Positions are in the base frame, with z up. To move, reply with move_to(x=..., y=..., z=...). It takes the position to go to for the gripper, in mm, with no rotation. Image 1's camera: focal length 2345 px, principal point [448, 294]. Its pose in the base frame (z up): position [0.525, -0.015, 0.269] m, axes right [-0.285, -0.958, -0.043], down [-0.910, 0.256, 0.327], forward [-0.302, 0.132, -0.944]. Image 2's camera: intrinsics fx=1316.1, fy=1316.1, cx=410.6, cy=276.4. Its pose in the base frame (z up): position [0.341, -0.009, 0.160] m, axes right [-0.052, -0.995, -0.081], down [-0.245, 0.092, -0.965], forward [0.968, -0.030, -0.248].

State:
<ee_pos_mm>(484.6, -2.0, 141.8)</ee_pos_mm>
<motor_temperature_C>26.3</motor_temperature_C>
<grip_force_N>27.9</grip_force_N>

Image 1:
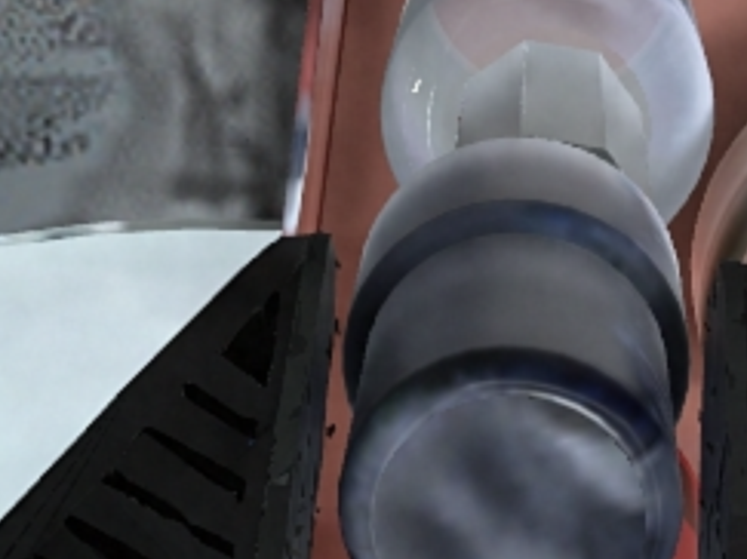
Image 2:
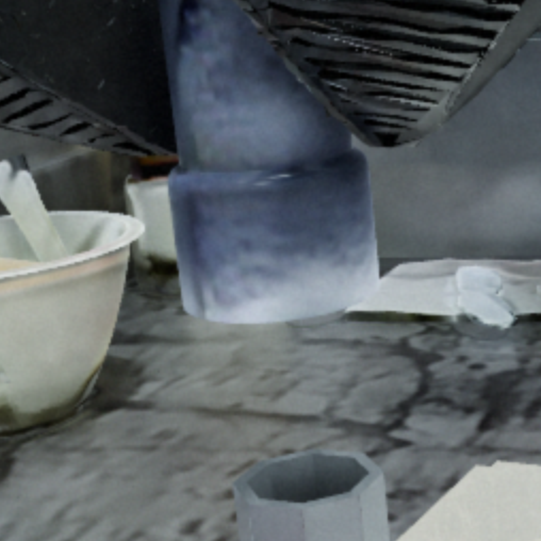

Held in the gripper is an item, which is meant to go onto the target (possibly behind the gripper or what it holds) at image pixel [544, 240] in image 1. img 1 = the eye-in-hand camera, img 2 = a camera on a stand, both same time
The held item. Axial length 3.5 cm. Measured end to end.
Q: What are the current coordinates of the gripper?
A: (484.6, -2.0, 141.8)
